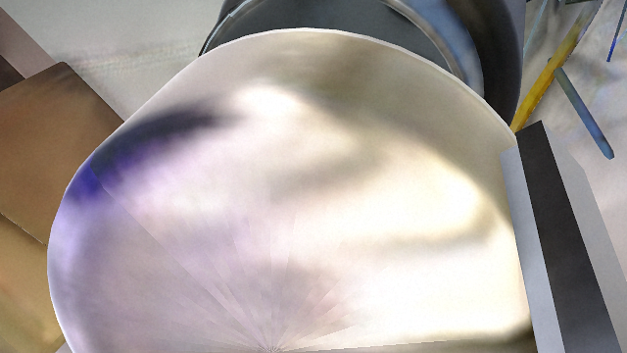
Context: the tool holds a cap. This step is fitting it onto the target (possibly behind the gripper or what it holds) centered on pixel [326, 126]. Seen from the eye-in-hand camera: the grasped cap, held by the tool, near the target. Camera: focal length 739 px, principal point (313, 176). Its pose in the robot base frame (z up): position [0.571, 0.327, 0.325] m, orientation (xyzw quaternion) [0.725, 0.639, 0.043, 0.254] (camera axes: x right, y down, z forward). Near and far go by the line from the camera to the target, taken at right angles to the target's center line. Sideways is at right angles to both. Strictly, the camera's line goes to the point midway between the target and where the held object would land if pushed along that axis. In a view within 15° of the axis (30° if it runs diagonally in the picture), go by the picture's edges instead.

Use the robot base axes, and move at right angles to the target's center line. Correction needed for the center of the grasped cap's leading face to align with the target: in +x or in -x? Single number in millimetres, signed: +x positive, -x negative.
-6
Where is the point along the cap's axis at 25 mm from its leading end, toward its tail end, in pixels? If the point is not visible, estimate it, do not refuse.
(277, 340)
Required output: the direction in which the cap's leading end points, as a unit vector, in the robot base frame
[-0.09, 0.04, -0.99]
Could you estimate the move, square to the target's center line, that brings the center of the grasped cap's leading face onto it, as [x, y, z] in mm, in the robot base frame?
[-5.7, -7.9, 0.0]
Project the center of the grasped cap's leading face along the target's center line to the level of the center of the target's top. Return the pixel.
(368, 150)
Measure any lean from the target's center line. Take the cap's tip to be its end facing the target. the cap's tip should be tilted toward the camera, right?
no
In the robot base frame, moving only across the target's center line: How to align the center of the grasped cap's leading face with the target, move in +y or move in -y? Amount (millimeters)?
-y, 8 mm
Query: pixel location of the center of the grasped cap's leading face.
(327, 232)
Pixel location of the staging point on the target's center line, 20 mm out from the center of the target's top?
(298, 168)
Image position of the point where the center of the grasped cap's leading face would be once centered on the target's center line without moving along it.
(274, 203)
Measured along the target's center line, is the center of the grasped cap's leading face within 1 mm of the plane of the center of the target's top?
no
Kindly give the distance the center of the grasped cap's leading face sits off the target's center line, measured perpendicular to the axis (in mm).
10 mm
